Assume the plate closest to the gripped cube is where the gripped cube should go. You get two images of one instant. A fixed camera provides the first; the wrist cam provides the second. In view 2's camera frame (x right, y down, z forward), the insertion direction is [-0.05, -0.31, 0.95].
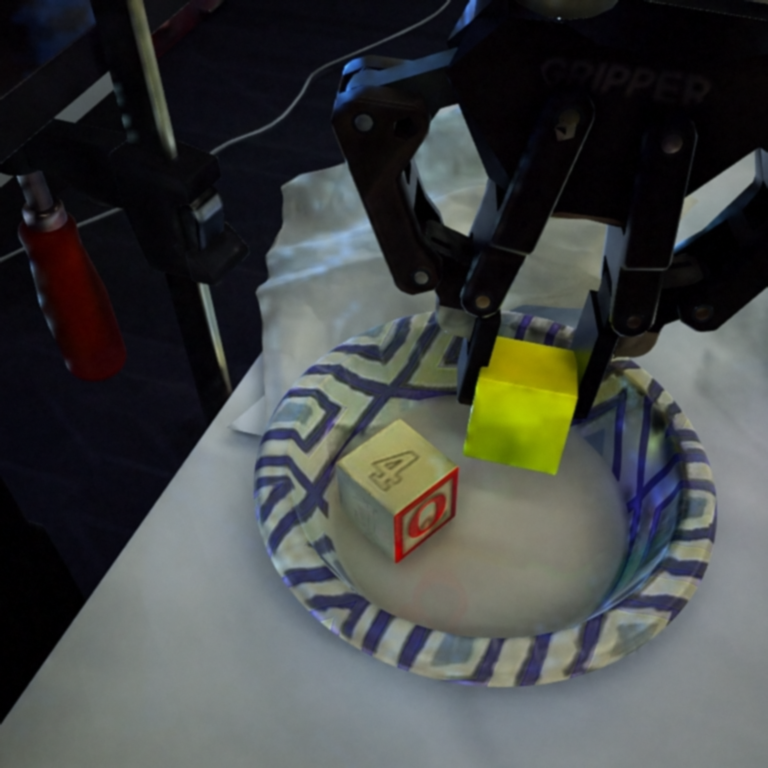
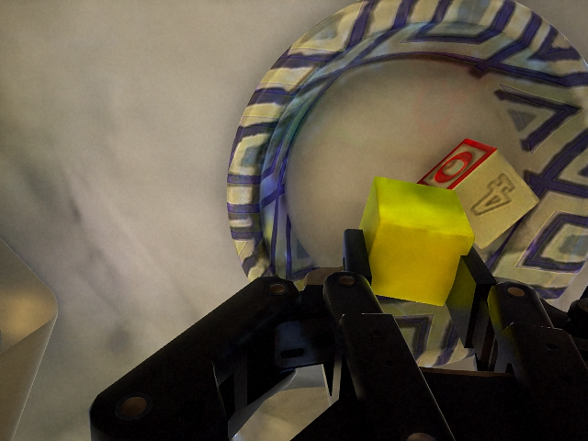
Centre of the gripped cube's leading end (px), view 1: (511, 440)
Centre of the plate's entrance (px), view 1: (481, 458)
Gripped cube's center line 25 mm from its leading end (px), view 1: (527, 375)
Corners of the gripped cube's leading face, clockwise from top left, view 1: (471, 408), (557, 425), (556, 476), (462, 456)
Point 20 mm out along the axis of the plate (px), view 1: (485, 419)
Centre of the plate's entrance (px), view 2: (424, 203)
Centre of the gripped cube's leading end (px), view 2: (403, 216)
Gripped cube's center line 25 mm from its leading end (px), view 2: (412, 258)
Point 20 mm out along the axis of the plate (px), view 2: (443, 219)
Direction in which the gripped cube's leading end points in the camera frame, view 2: [0.08, -0.55, 0.83]
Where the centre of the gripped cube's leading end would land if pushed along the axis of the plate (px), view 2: (398, 212)
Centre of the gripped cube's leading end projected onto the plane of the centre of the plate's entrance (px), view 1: (510, 451)

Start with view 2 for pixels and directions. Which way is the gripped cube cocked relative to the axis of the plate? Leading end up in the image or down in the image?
Up

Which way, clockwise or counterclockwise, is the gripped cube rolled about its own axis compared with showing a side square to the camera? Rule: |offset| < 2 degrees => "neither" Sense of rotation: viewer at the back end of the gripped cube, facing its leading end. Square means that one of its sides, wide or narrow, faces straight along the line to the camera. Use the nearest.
Clockwise

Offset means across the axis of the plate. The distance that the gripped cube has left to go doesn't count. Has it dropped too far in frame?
Yes

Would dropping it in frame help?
No

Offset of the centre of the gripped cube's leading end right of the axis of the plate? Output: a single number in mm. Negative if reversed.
-9.8

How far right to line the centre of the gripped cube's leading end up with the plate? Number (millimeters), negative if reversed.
9.8

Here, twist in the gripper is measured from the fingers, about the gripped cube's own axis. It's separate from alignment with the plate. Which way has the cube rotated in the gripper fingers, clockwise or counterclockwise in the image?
Clockwise

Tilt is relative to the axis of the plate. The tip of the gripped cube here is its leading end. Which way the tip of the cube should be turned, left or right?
It should be turned to the left.
